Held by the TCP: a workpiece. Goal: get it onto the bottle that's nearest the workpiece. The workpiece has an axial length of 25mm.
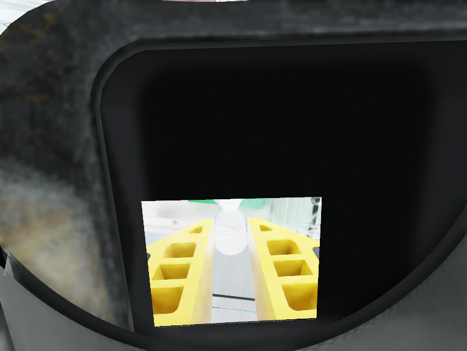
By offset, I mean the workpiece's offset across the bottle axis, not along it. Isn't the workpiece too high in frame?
No
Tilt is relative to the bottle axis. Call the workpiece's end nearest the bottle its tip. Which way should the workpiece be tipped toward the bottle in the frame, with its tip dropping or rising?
dropping
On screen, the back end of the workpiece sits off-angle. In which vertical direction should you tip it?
Up
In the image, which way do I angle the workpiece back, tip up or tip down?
Tip down
